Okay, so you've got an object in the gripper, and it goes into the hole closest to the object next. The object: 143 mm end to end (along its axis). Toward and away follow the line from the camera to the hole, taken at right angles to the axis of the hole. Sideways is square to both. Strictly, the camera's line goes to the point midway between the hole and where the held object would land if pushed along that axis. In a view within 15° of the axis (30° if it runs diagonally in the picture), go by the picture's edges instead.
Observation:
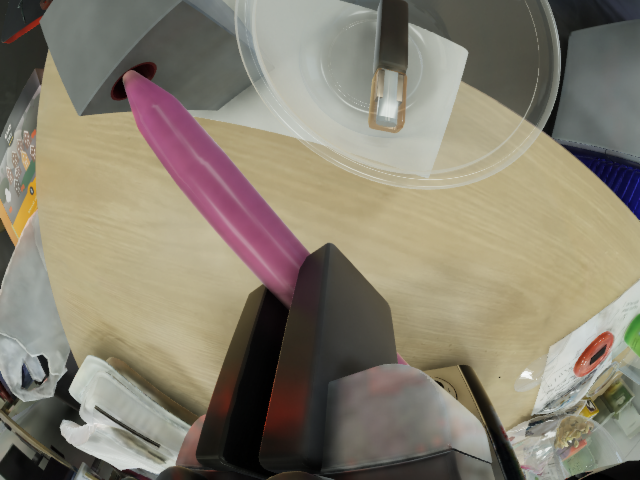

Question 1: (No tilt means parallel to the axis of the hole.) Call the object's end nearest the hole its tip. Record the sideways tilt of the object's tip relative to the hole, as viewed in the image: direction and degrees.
Left, 4°
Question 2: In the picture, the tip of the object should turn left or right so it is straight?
right
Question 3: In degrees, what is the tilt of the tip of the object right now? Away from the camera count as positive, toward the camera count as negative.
+6°
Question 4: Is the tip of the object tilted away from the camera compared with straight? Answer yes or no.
yes
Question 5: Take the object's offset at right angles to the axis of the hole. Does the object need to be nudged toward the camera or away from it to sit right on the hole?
Away from it
